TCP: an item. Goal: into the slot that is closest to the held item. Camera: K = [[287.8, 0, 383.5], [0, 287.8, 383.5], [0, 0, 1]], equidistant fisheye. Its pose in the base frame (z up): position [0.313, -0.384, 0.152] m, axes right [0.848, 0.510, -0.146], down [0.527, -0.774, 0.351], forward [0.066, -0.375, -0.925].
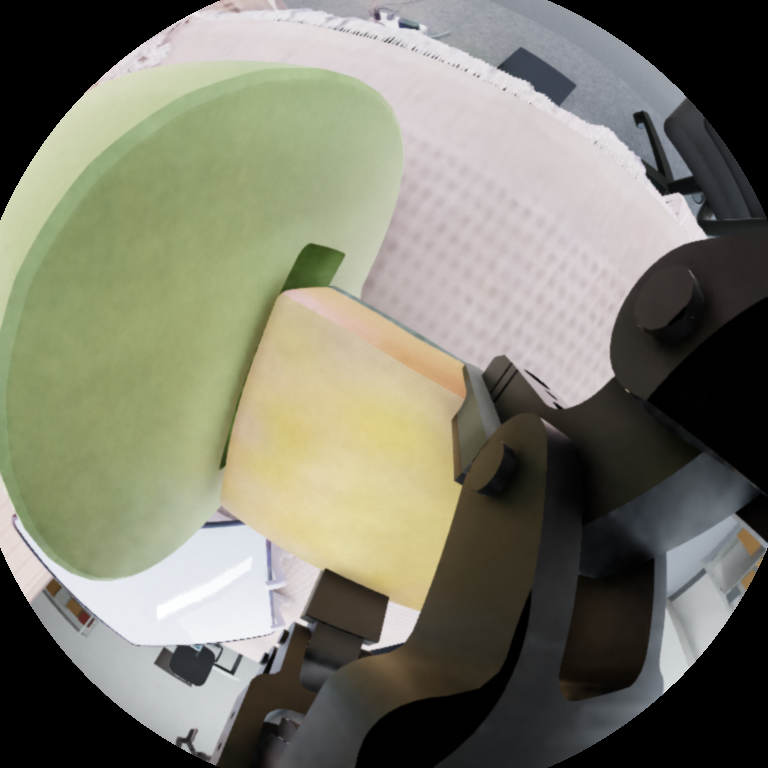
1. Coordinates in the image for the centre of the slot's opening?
(272, 366)
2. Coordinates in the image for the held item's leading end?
(261, 403)
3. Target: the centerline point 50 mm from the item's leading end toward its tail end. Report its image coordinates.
(418, 498)
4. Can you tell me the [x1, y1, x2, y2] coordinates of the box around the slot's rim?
[217, 241, 347, 474]
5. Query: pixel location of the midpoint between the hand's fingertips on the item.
(419, 488)
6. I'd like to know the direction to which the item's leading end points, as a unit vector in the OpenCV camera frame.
[-0.86, -0.52, 0.00]
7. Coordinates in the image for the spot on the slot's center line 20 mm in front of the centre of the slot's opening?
(332, 404)
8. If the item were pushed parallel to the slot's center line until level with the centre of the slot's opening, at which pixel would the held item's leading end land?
(252, 396)
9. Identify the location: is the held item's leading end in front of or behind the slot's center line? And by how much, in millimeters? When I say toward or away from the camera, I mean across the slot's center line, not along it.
in front, 0.8 mm
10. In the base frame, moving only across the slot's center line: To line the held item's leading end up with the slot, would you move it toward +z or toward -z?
-z
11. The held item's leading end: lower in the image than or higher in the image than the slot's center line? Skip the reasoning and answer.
lower
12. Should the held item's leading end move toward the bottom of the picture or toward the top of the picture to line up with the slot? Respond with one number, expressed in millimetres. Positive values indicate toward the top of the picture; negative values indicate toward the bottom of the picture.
10.4
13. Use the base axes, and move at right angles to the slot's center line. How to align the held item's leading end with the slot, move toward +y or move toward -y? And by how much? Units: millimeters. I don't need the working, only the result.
+y, 8.1 mm
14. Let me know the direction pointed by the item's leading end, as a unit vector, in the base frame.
[-1.00, -0.04, -0.05]
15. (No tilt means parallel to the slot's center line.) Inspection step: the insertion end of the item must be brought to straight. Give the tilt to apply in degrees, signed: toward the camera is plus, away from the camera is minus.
4°
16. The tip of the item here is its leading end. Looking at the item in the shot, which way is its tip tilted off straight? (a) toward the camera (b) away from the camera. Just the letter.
b
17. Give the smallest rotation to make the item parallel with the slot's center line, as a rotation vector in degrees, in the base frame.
[0, 3, -2]
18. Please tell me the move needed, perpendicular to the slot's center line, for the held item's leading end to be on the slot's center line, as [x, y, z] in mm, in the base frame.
[0.0, 8.1, -6.6]
